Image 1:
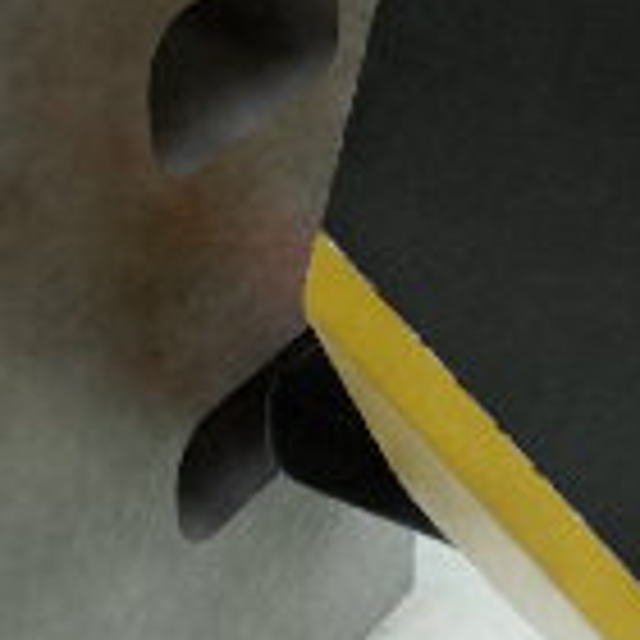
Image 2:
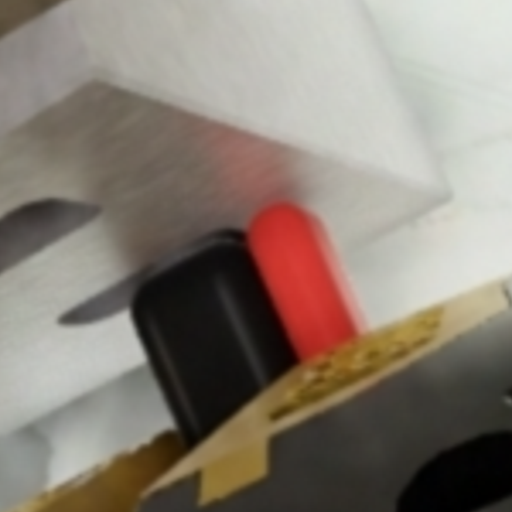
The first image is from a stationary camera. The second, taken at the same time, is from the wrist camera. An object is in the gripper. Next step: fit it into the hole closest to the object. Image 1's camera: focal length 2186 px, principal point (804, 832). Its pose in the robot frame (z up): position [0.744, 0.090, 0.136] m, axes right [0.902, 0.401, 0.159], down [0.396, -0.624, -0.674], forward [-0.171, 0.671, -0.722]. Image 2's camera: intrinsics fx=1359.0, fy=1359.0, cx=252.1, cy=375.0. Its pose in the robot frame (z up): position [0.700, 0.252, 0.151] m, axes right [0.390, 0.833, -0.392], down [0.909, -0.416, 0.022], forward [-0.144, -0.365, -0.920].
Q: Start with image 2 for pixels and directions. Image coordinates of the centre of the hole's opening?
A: (153, 279)
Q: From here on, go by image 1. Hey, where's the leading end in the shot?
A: (321, 366)
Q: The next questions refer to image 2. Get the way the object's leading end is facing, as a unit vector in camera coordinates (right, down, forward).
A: [-0.39, -0.91, 0.16]
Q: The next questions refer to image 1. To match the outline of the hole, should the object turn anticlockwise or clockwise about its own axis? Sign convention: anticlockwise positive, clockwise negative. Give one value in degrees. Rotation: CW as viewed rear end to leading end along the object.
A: 4
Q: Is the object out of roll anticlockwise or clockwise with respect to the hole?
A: clockwise
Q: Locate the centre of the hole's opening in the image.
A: (261, 430)
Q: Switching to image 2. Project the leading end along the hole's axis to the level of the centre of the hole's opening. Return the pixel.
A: (215, 242)
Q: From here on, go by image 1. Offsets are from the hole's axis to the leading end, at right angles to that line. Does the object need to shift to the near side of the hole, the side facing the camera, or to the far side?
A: near
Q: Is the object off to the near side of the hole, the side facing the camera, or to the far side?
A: far
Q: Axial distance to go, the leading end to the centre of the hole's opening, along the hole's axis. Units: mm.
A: 0.1 mm
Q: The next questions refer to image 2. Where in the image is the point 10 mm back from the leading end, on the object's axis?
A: (257, 339)
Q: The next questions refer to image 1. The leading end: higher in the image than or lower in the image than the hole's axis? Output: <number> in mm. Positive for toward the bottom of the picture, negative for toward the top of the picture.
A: -6.0
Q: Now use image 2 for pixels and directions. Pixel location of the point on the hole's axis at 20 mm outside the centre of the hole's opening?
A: (233, 469)
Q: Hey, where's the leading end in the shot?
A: (215, 243)
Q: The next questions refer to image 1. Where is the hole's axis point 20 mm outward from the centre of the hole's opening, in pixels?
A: (501, 531)
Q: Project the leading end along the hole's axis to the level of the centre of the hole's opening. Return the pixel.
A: (320, 366)
